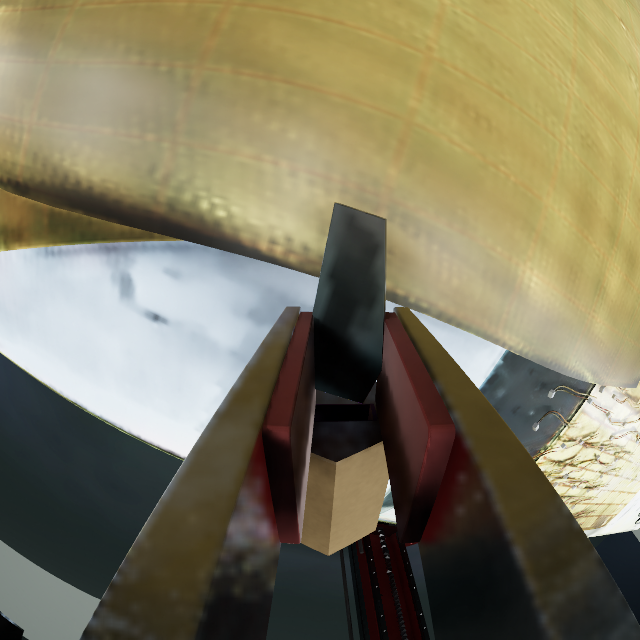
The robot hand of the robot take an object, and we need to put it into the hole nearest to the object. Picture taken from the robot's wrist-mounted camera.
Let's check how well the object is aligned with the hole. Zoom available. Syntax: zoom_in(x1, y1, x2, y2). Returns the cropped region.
zoom_in(210, 150, 530, 470)
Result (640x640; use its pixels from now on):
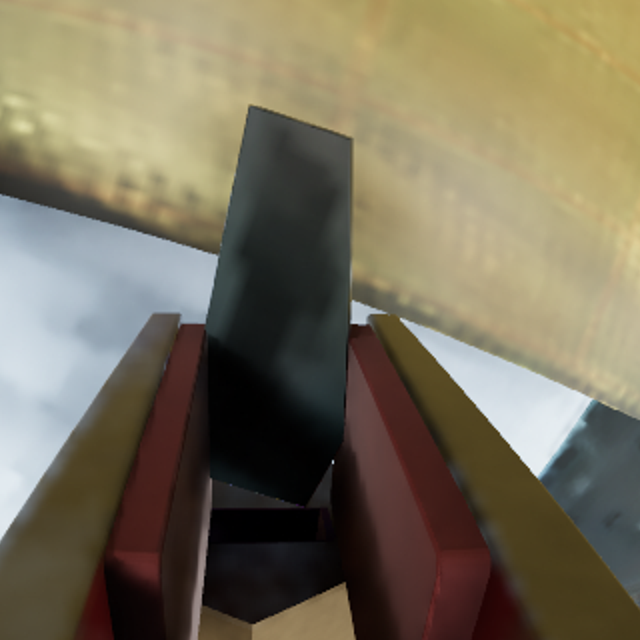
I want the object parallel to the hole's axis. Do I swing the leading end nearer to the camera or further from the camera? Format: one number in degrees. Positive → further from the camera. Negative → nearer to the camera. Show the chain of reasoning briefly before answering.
If it were straight, the object would be seen about 55° from end-on
It's seen about 55° from end-on
Its back end leans 55 - 55 = 0°
So: 0
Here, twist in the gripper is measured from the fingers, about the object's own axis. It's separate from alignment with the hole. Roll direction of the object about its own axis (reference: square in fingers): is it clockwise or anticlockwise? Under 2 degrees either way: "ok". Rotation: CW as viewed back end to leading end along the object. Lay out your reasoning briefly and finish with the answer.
Across its leading end, its midline runs from (229,489) to (311,503)
Square in the fingers, that would run from (228,495) to (312,497)
So it's rolled about 14° clockwise
So: Clockwise
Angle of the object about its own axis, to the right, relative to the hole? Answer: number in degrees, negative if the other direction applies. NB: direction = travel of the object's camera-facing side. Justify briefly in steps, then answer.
Across its leading end, its midline runs from (229,489) to (311,503)
Matched to the hole, that would run from (228,496) to (311,496)
So it's rolled about 17° to the left
So: -17
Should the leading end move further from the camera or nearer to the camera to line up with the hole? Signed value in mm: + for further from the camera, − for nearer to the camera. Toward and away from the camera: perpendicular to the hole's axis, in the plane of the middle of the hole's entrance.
0.1
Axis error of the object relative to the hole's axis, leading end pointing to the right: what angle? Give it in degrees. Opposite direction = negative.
0
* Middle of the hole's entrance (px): (244,525)
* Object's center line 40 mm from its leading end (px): (290,143)
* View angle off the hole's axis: 52 degrees
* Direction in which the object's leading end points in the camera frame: [-0.02, 0.94, 0.35]
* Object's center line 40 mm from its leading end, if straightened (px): (290,144)
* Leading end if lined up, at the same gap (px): (245,494)
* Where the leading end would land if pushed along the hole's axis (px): (267,526)
